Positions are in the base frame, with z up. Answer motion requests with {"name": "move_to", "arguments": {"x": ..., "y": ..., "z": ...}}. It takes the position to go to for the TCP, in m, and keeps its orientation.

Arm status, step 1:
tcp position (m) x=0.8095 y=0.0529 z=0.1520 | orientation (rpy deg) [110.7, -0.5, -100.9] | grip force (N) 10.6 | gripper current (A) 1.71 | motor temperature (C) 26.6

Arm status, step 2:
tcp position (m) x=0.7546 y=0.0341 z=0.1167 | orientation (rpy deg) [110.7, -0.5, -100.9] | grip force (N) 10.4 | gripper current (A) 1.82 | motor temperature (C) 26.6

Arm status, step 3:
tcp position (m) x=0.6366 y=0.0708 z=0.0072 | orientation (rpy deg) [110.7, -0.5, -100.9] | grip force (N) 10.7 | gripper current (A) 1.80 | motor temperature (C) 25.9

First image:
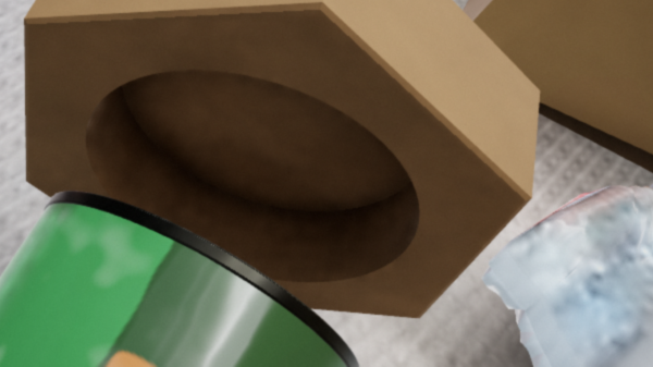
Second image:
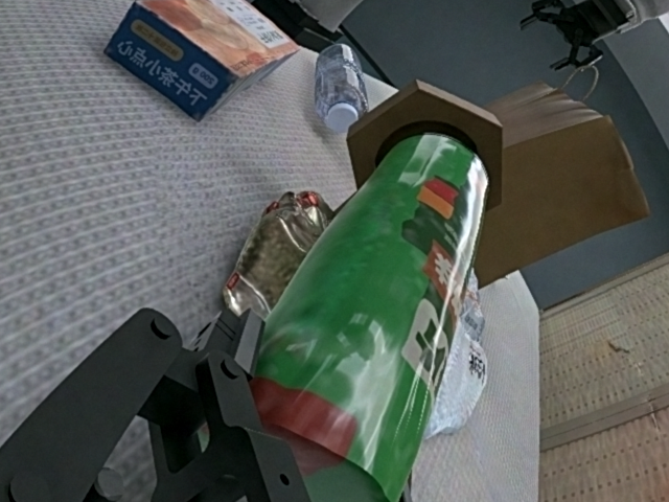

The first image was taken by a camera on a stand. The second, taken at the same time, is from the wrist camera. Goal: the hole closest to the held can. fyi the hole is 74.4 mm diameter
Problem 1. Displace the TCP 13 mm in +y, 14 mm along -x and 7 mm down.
{"name": "move_to", "arguments": {"x": 0.6226, "y": 0.0838, "z": 0.0002}}

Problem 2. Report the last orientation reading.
[110.7, -0.5, -100.9]
